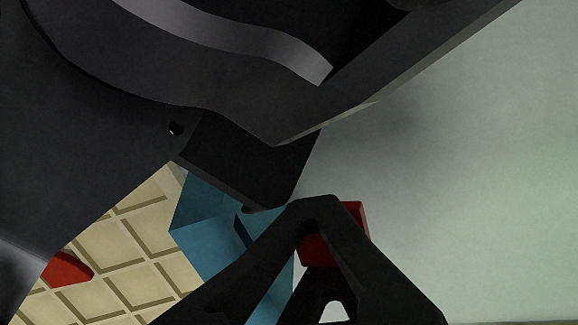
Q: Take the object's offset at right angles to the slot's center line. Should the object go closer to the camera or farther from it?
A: Farther

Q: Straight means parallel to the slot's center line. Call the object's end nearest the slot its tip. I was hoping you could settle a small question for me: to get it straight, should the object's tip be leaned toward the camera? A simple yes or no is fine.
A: Yes

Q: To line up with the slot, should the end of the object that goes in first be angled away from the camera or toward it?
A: toward

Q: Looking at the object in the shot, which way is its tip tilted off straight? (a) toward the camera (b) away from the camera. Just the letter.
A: b

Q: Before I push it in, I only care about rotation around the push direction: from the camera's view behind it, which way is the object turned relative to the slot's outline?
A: Clockwise

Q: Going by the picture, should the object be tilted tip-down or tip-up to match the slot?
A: tip-down

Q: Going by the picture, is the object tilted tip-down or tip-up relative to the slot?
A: tip-up
